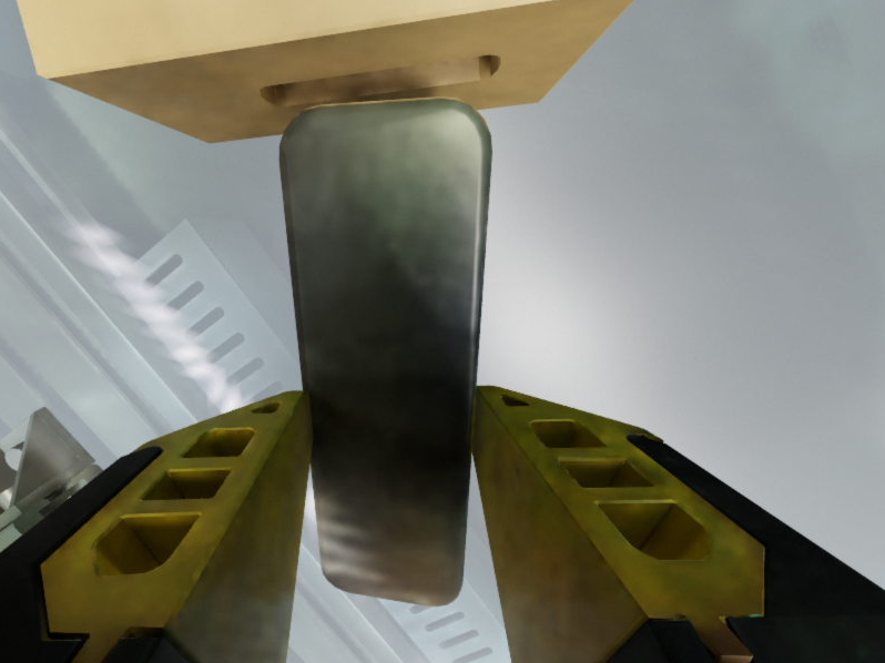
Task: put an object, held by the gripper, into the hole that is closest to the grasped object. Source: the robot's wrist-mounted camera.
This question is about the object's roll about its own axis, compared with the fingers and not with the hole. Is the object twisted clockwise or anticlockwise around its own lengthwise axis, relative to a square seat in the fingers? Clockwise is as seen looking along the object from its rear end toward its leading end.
Anticlockwise
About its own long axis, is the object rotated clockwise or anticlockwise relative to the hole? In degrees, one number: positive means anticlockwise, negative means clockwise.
+5
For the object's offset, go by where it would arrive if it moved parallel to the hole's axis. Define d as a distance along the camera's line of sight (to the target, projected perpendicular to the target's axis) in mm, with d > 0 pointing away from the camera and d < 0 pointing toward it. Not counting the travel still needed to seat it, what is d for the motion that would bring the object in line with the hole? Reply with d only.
5.4
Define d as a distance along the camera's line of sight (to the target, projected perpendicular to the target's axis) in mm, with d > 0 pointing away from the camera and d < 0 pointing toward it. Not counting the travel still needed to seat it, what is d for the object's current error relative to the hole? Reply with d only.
-5.4
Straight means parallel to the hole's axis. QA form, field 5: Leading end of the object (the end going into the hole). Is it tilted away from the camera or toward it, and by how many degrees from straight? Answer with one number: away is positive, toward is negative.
-5°
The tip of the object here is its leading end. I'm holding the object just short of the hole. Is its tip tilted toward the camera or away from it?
Toward the camera.
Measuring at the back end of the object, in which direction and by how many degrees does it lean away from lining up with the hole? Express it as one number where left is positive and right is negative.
+4°
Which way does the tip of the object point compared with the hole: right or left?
Right
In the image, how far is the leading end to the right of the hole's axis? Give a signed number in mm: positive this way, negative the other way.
+0.4
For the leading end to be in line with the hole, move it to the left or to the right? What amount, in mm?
0.4 mm left
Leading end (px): (380, 101)
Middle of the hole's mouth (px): (377, 83)
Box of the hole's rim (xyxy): [251, 52, 506, 107]
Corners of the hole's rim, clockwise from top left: (251, 88), (506, 52), (493, 78), (274, 107)
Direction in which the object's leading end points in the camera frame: [-0.02, -0.94, -0.33]
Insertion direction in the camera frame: [-0.09, -0.96, -0.25]
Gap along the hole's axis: 5.1 mm
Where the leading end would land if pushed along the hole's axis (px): (378, 72)
